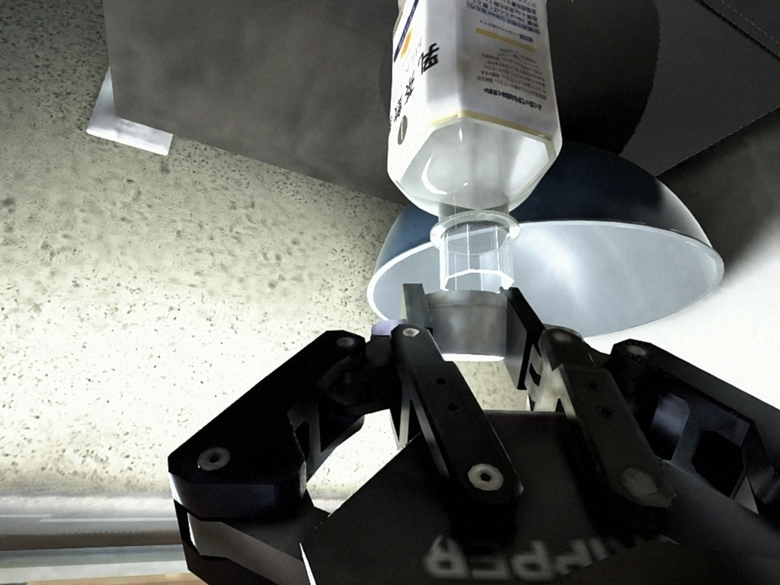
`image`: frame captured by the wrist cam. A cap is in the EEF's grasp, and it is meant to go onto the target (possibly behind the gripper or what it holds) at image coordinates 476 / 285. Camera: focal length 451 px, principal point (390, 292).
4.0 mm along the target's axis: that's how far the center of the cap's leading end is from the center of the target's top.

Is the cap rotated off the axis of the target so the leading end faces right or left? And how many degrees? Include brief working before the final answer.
Leading end at (462, 298)
20 mm back along its center line: (462, 353)
If it were straight, that would be at (464, 352)
The difference has a component of 1.5 px left
At about 2.87 px/mm, that's 1.5 / 2.87 = 0.5 mm
Its tail end leans asin(0.5 / 20) = 1° that way, so its leading end points right
Answer: 1° right
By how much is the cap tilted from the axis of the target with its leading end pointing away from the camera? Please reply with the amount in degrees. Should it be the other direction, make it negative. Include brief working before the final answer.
Leading end at (462, 298)
20 mm back along its center line: (462, 353)
If it were straight, that would be at (464, 352)
The difference has a component of 2.4 px away from the camera
At about 0.7 px/mm, that's 2.4 / 0.7 = 3.4 mm
Its tail end leans asin(3.4 / 20) = 10° that way, so its leading end points towards the camera
Answer: -10
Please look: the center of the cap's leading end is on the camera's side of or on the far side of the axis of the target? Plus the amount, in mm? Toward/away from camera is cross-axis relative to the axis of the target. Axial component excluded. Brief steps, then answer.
Leading end at (462, 298), target at (476, 285)
Gap along the axis ≈ 4.0 mm
Pushed straight on, it lands at (462, 288)
Its miss has a component of 2.8 px away from the camera
Scale that way ≈ 1.04 px/mm
Offset = 2.8 / 1.04 = 2.7 mm
Answer: 2.7 mm to the far side
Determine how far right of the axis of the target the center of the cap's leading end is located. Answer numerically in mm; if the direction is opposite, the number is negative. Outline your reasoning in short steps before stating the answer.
Leading end at (462, 298), target at (476, 285)
Gap along the axis ≈ 4.0 mm
Pushed straight on, it lands at (462, 288)
Its miss has a component of 13.8 px left
Scale that way ≈ 2.79 px/mm
Offset = 13.8 / 2.79 = 4.9 mm
Answer: -4.9
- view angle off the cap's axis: 79°
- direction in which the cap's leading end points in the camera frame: [0.03, -0.98, 0.20]
